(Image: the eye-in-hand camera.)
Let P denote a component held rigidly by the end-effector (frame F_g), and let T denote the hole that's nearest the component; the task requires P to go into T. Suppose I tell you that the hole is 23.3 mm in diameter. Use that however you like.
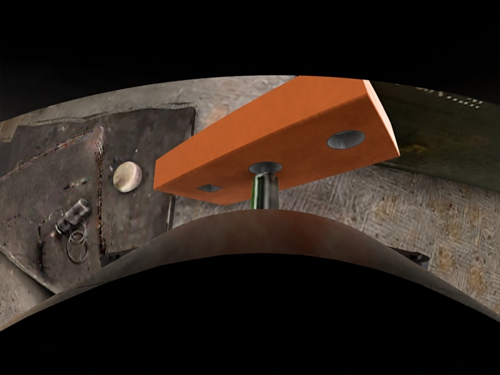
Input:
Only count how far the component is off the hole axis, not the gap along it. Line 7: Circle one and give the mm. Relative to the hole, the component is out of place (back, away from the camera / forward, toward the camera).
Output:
Back, away from the camera, 4 mm
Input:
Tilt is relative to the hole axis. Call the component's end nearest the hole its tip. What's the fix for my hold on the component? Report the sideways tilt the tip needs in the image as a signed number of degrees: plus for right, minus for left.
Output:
-4°
